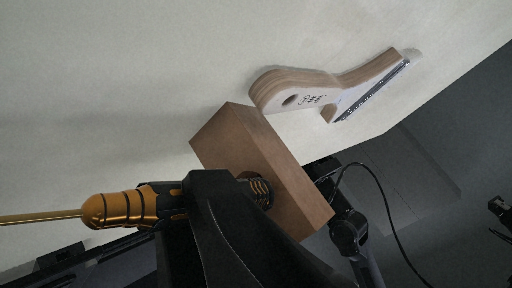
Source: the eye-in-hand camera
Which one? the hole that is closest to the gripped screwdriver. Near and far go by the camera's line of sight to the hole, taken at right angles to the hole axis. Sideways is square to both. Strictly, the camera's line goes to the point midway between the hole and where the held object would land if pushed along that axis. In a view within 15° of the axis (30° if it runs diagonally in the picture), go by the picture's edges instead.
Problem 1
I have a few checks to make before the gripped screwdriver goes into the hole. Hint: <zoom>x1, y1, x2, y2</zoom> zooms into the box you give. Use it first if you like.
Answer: <zoom>110, 48, 350, 288</zoom>
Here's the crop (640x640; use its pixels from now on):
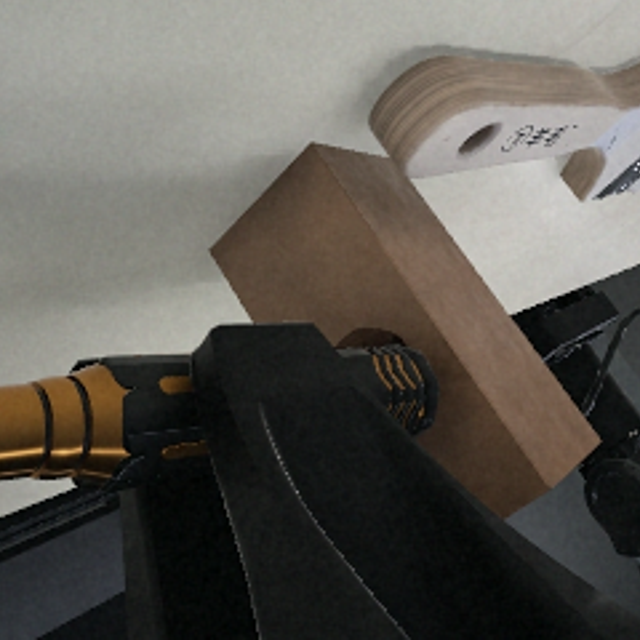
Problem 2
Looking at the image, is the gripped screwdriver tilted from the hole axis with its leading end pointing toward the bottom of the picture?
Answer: Yes
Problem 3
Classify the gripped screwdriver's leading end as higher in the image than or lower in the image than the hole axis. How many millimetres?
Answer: 4.0 mm lower
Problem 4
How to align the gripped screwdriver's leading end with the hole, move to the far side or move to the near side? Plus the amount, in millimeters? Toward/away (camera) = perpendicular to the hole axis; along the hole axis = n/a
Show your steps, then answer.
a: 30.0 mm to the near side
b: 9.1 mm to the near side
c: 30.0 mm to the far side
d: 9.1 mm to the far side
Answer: Leading end at (403, 393), hole at (372, 382)
Gap along the axis ≈ 4.7 mm
Pushed straight in, it lands at (414, 389)
Its miss has a component of 37.4 px to the near side
Scale that way ≈ 4.12 px/mm
Offset = 37.4 / 4.12 = 9.1 mm
=> d
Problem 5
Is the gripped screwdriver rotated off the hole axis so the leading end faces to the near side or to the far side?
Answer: Near side
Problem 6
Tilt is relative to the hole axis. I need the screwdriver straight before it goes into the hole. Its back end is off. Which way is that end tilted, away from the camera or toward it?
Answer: Away from the camera.
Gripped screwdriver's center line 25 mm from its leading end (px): (312, 402)
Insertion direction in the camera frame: [0.48, -0.02, 0.88]
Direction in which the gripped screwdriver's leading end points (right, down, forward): [0.66, 0.07, 0.75]
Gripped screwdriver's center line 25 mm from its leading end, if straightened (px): (336, 418)
